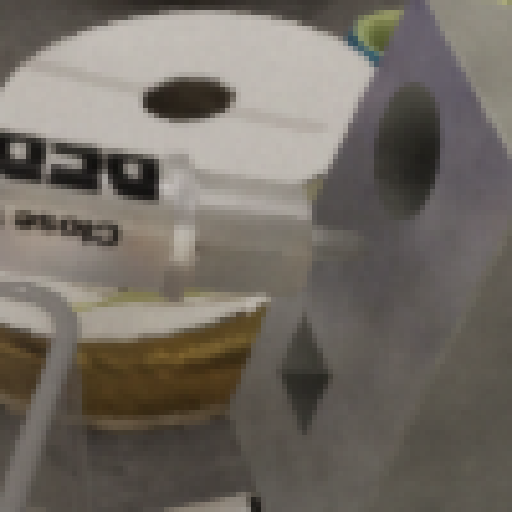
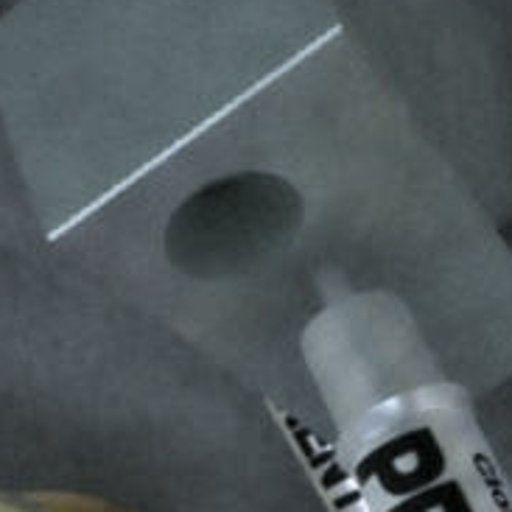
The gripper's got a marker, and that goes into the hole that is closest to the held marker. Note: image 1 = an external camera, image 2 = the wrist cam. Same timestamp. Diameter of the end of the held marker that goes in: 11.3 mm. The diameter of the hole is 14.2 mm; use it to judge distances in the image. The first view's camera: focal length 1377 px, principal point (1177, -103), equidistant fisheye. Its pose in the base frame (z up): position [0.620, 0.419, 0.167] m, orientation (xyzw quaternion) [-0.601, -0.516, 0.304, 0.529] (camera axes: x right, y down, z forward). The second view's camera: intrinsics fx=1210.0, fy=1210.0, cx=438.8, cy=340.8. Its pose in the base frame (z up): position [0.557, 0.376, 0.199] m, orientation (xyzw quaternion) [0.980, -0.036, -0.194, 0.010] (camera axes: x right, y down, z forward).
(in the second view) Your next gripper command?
Swing the marker's tail end 4° nearer to the camera, pivoting on its leading end. Shift the marker 6.0 mm to the left and 9.1 mm nearer to the camera. Then guide it straight in.
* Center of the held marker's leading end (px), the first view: (366, 248)
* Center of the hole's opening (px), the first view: (406, 151)
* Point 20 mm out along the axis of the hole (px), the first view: (232, 118)
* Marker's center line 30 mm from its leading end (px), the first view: (90, 214)
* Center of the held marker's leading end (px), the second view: (322, 266)
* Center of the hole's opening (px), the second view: (235, 228)
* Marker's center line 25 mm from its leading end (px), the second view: (421, 463)
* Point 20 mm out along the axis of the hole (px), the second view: (310, 379)
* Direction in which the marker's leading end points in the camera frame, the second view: [-0.41, -0.76, 0.49]
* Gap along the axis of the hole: 1.9 mm
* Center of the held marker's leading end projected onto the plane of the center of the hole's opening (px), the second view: (316, 254)
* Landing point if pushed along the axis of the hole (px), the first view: (382, 250)
